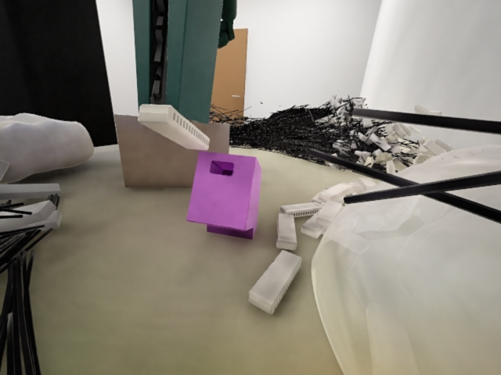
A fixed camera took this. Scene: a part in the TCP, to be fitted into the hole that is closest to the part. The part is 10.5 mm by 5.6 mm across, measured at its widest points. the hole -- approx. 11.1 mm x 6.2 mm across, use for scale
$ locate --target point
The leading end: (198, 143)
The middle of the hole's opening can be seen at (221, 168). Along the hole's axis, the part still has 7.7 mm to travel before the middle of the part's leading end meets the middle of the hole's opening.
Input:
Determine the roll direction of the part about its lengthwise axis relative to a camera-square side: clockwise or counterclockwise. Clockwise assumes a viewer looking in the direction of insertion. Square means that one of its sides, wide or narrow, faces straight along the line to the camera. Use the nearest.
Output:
Counterclockwise

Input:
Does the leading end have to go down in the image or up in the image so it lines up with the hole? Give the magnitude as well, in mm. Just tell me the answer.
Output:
Down, 9 mm

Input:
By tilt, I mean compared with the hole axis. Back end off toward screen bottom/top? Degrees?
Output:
Toward screen bottom, 4°

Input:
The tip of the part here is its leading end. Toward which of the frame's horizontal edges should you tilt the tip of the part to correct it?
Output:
Toward the bottom edge

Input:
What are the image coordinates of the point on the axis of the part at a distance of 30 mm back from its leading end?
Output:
(158, 116)

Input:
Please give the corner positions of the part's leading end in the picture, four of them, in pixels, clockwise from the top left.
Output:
(187, 136), (210, 138), (209, 150), (186, 149)

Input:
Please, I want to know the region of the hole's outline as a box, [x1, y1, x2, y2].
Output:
[209, 160, 234, 176]

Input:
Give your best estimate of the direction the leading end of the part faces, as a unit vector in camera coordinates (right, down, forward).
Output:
[0.15, 0.06, 0.99]

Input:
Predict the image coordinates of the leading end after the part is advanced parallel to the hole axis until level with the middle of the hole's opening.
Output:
(204, 149)

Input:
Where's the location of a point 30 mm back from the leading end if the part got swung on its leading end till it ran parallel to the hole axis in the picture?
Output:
(158, 108)
